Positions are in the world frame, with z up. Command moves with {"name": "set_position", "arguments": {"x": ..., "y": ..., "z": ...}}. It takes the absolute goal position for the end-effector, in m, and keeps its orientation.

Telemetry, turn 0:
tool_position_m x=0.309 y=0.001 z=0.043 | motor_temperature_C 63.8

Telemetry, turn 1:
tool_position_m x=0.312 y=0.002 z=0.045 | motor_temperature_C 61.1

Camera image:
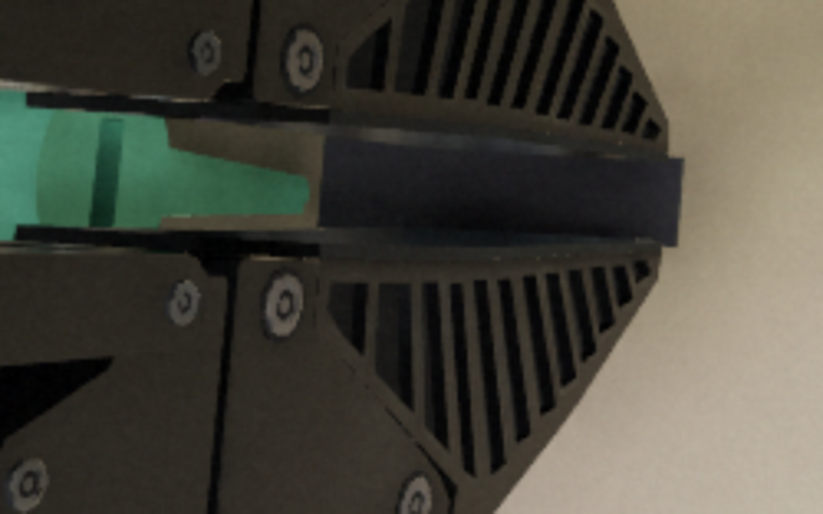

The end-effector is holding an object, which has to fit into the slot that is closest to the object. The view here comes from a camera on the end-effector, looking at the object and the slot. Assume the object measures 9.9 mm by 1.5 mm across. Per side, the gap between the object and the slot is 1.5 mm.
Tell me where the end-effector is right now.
x=0.312 y=0.002 z=0.045

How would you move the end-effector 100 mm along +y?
{"name": "set_position", "arguments": {"x": 0.312, "y": 0.102, "z": 0.045}}
